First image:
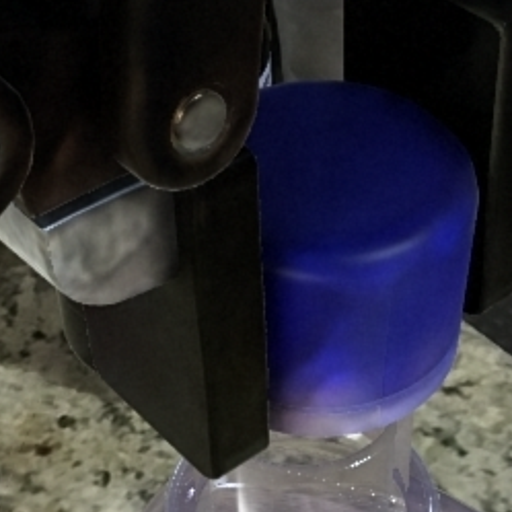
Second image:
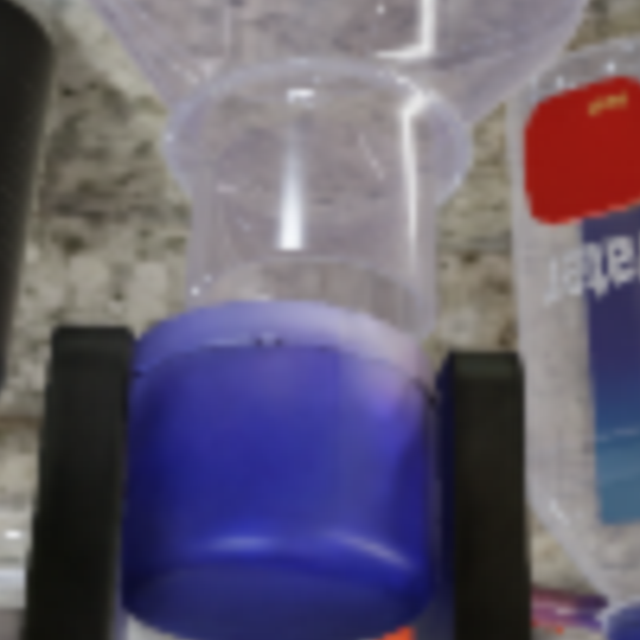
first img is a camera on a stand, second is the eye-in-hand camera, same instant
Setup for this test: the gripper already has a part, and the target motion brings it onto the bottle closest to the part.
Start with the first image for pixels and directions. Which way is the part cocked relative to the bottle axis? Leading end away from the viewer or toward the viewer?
away
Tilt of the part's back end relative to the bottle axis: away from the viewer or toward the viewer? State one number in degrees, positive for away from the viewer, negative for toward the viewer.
-4
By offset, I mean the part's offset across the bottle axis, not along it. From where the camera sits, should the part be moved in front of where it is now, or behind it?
in front
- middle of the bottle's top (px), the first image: (299, 389)
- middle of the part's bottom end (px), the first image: (314, 326)
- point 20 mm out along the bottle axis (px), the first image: (297, 252)
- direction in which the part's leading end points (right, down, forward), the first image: [0.04, 0.69, 0.72]
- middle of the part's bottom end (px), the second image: (277, 382)
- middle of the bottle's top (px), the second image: (310, 314)
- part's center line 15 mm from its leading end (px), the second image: (273, 525)
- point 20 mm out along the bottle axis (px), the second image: (302, 505)
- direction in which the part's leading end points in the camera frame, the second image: [0.02, -0.84, 0.54]
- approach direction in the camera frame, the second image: [0.04, -0.88, 0.48]
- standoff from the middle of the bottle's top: 7.3 mm
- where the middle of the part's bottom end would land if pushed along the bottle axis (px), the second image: (280, 316)
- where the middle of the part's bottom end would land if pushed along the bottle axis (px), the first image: (314, 373)
